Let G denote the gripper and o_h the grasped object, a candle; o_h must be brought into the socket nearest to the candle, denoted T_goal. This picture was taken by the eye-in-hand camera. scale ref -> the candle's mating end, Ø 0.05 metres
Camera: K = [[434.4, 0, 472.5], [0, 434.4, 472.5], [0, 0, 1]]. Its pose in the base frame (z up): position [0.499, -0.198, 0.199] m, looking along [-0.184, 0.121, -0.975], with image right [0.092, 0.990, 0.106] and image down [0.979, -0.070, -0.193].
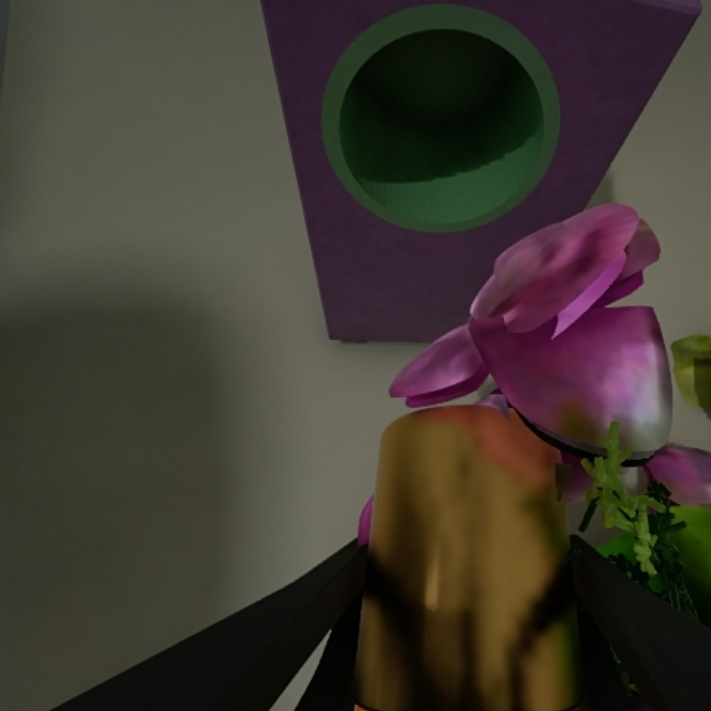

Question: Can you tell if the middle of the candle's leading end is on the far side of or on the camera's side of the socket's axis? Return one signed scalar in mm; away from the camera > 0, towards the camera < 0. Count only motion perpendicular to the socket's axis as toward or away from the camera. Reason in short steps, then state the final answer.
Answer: Leading end at (470, 436), socket at (443, 147)
Gap along the axis ≈ 70.8 mm
Pushed straight in, it lands at (448, 207)
Its miss has a component of 59.6 px away from the camera
Scale that way ≈ 3.08 px/mm
Offset = 59.6 / 3.08 = 19.4 mm
Final answer: 19.4
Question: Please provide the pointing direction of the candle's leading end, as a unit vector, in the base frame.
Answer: [-0.99, 0.10, -0.06]
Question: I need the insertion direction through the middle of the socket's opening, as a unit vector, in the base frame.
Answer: [-1.00, 0.00, 0.00]
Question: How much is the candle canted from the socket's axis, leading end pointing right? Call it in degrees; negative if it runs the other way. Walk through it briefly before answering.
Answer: Leading end at (470, 436)
50 mm back along its center line: (468, 634)
If it were straight, that would be at (488, 631)
The difference has a component of 19.9 px left
At about 4.12 px/mm, that's 19.9 / 4.12 = 4.8 mm
Its back end leans asin(4.8 / 50) = 6° that way, so its leading end points right
Final answer: 6
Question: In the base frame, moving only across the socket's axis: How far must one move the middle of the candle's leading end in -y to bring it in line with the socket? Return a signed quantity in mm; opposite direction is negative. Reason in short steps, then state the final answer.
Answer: Move right ≈ 0.1 mm, along [0.00, 0.99, 0.13]
Move away from the camera ≈ -19.4 mm, along [0.00, 0.13, -0.99]
y: 0.1 × 0.99 + -19.4 × 0.13 = -2.4 mm
Final answer: 2.4
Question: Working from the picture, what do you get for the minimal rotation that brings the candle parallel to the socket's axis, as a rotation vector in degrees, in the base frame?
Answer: [0, 4, 6]
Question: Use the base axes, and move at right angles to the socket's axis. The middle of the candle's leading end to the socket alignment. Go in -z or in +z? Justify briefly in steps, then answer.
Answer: Move right ≈ 0.1 mm, along [0.00, 0.99, 0.13]
Move away from the camera ≈ -19.4 mm, along [0.00, 0.13, -0.99]
z: 0.1 × 0.13 + -19.4 × -0.99 = 19.2 mm
Final answer: +z
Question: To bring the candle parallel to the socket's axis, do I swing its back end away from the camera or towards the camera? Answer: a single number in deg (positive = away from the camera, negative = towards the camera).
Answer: 4
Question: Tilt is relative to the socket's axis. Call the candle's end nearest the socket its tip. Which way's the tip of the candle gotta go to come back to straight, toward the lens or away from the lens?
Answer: Toward
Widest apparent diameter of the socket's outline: 205 px
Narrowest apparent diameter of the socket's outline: 193 px
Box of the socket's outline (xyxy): [339, 29, 543, 223]
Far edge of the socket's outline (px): (450, 222)
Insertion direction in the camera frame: [-0.09, -0.98, 0.18]
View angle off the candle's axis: 70 degrees
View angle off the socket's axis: 42 degrees
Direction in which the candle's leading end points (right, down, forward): [0.01, -0.97, 0.26]
